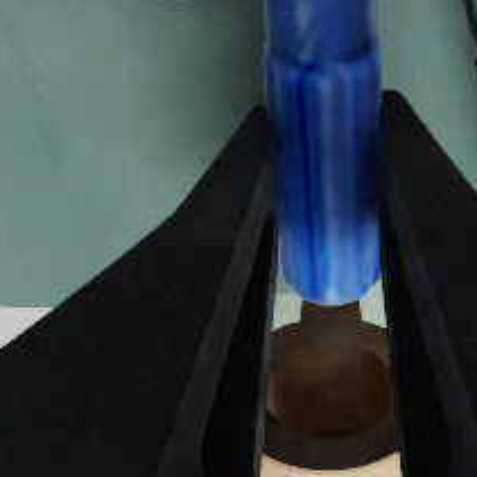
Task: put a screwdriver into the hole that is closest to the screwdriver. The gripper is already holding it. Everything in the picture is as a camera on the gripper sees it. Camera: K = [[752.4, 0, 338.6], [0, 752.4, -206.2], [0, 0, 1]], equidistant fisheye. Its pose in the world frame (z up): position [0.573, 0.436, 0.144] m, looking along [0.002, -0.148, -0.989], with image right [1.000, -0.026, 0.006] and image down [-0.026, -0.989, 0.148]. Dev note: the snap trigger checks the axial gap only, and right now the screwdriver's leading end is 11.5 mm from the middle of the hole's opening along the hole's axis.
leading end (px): (331, 278)
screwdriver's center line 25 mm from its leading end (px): (326, 172)
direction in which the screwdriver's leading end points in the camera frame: [0.02, 0.97, 0.23]
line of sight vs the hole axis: 36°
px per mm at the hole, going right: 6.4
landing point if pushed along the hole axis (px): (333, 321)

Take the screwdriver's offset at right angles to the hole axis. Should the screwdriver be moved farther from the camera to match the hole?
No

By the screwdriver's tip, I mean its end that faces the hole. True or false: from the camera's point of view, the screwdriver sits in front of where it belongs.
False

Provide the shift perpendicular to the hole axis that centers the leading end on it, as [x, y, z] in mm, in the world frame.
[-0.7, 0.0, 15.6]

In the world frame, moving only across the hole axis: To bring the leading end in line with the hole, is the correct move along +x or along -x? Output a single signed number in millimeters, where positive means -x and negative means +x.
+0.7

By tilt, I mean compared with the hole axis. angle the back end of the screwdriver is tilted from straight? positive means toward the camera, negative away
+5°

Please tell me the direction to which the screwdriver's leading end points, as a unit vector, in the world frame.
[0.00, -1.00, -0.08]

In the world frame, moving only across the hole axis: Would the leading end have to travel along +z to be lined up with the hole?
yes
